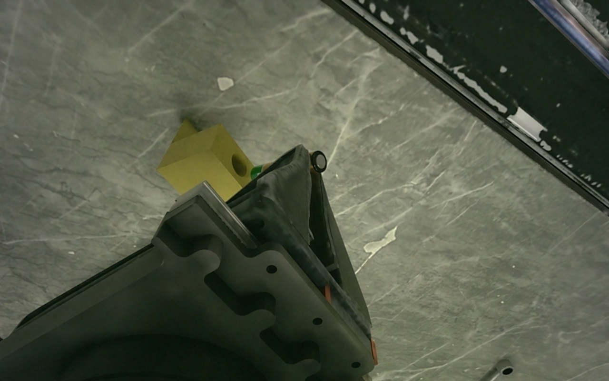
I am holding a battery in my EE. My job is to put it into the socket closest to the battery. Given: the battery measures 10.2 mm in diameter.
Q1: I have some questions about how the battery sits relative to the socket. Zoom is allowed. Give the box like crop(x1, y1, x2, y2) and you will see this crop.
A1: crop(200, 130, 300, 230)
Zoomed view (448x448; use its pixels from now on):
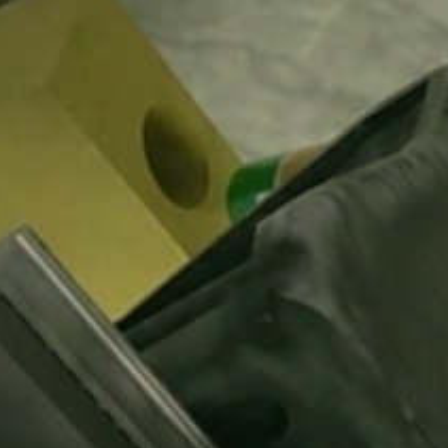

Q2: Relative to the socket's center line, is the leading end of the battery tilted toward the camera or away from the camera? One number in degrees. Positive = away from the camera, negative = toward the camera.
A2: 19

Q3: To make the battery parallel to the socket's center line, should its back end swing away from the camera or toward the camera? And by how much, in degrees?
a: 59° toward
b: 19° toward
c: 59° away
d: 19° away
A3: d

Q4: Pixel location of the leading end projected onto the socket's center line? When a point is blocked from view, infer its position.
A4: (229, 137)

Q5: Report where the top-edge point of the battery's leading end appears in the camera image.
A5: (238, 164)

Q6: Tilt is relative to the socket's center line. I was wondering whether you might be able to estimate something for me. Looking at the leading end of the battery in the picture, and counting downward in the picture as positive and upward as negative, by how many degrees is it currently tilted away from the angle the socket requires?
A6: -3°

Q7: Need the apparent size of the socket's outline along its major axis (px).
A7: 113 px

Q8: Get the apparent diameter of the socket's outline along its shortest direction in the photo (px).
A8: 58 px

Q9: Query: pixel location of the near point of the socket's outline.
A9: (147, 165)

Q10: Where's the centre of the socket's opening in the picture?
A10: (176, 156)

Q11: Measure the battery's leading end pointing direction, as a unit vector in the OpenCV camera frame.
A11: [-0.74, 0.12, 0.66]

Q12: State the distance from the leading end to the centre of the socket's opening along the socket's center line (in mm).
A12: 7.7 mm

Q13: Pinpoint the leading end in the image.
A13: (250, 206)

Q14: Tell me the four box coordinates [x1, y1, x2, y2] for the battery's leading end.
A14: [217, 164, 282, 248]

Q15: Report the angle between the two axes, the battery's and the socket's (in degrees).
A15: 19°
